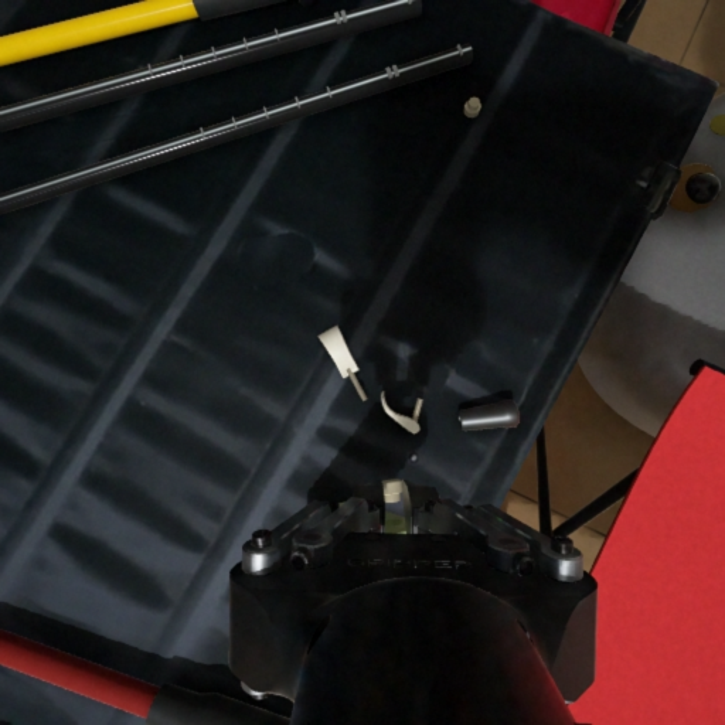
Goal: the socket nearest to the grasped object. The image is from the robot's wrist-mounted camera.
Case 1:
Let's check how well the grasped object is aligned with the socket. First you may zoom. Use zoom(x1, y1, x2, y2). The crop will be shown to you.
zoom(330, 420, 480, 570)
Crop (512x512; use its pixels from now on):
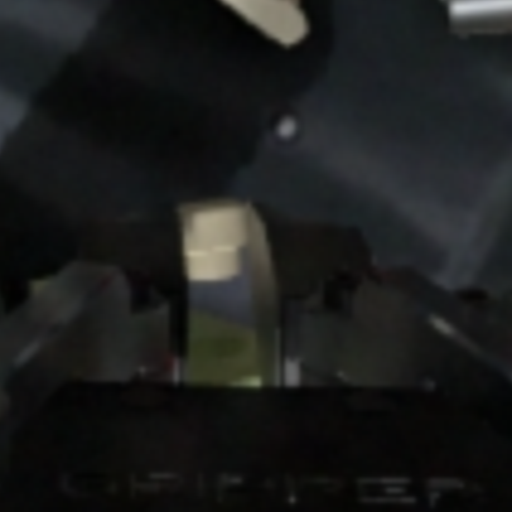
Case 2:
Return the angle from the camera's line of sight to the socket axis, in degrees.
77
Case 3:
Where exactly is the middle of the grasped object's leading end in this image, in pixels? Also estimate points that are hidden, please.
(214, 274)
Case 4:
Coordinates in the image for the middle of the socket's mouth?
(206, 349)
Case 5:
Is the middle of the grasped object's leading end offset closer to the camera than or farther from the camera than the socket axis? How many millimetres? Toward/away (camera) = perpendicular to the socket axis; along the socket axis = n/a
Can't tell exactly from this view: probably between 17.0 mm closer and 4.0 mm closer. I'd look again from closer, or from another side.
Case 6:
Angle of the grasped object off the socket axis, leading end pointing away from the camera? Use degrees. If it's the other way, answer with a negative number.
-2
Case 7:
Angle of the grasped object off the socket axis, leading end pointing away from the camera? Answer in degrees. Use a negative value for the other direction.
-2
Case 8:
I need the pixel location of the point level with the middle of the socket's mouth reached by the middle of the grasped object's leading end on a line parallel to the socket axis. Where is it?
(225, 360)
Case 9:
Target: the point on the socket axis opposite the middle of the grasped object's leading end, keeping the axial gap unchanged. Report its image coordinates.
(196, 266)
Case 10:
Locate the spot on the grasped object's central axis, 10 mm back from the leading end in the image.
(206, 205)
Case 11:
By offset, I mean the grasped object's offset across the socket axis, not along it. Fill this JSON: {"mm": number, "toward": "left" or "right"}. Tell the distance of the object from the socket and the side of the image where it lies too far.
{"mm": 2.6, "toward": "right"}
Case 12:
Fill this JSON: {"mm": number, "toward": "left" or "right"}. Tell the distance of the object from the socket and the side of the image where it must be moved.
{"mm": 2.6, "toward": "left"}
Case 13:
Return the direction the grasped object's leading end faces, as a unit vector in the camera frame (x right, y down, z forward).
[0.11, 0.98, -0.15]
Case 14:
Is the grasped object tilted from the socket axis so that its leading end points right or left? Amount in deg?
1° left
